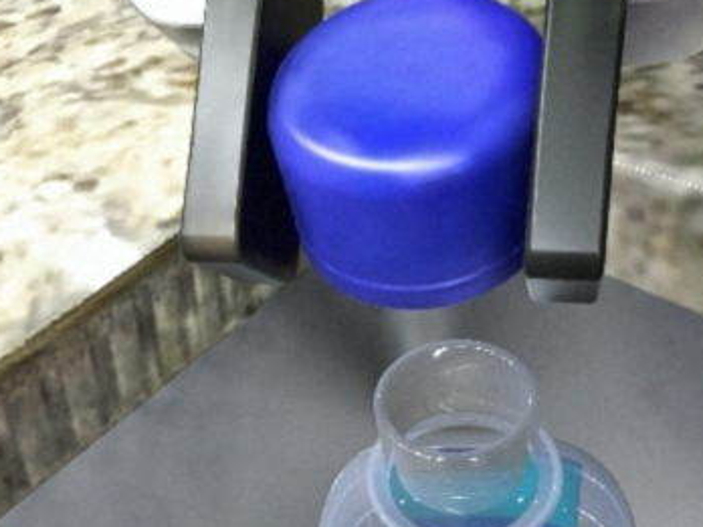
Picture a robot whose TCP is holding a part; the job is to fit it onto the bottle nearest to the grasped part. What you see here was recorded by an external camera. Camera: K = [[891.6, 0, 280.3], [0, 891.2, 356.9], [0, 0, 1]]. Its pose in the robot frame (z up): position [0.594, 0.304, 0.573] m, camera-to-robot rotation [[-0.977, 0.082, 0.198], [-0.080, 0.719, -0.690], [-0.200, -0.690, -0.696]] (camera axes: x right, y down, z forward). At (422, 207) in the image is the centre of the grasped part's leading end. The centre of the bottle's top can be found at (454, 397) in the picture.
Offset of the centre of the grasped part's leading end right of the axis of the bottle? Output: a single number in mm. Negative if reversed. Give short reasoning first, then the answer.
Bottom at (422, 207), bottle at (454, 397)
Gap along the axis ≈ 38.4 mm
Pushed straight on, it lands at (444, 409)
Its miss has a component of 10.9 px left
Scale that way ≈ 6.57 px/mm
Offset = 10.9 / 6.57 = 1.7 mm
Final answer: -1.7
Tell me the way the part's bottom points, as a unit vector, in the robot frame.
[-0.02, -0.21, -0.98]
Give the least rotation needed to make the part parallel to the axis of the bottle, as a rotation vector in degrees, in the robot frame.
[12, -1, 0]
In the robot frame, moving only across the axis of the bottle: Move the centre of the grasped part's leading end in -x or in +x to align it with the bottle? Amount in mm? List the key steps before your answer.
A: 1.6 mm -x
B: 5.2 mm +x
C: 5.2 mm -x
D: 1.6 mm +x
Move right ≈ 1.7 mm, along [-1.00, -0.03, 0.00]
Move away from the camera ≈ 2.2 mm, along [0.03, -1.00, 0.00]
x: 1.7 × -1.0 + 2.2 × 0.03 = -1.6 mm
Final answer: A
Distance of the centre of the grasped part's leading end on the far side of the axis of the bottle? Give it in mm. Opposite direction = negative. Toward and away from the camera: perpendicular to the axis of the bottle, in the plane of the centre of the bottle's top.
-2.2
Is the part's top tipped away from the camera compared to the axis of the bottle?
no
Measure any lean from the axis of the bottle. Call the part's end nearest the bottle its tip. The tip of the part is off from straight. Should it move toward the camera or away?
toward
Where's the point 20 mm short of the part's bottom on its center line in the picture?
(404, 82)
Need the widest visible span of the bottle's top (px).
165 px
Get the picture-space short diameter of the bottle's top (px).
121 px
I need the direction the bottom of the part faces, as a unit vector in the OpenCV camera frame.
[0.23, 0.52, 0.82]
